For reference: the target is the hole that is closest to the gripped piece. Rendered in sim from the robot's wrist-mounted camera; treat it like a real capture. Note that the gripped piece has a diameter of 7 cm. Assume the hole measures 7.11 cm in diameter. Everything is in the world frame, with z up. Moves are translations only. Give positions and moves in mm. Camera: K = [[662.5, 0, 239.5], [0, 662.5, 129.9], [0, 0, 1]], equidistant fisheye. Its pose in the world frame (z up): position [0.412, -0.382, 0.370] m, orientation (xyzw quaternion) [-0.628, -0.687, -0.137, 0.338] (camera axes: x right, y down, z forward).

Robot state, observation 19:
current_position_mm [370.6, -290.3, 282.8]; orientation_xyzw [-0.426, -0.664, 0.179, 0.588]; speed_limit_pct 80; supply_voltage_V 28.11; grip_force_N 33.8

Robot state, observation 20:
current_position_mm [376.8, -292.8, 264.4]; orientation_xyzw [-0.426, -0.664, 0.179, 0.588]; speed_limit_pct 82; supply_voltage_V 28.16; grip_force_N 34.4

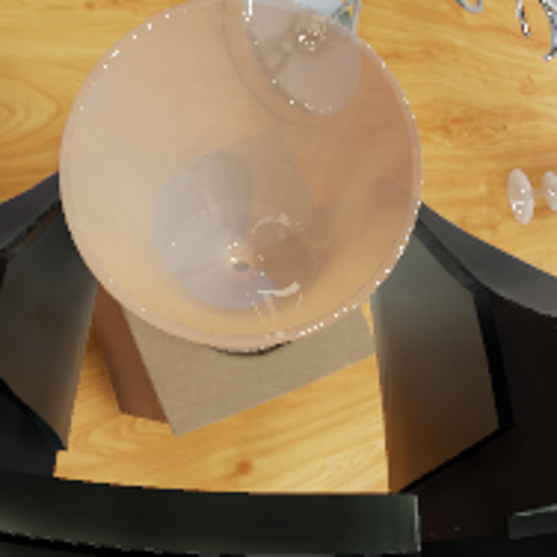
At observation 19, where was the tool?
[370.6, -290.3, 282.8]
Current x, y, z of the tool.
[376.8, -292.8, 264.4]
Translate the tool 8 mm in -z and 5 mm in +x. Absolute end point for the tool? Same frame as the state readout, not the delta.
[381.8, -292.8, 256.4]
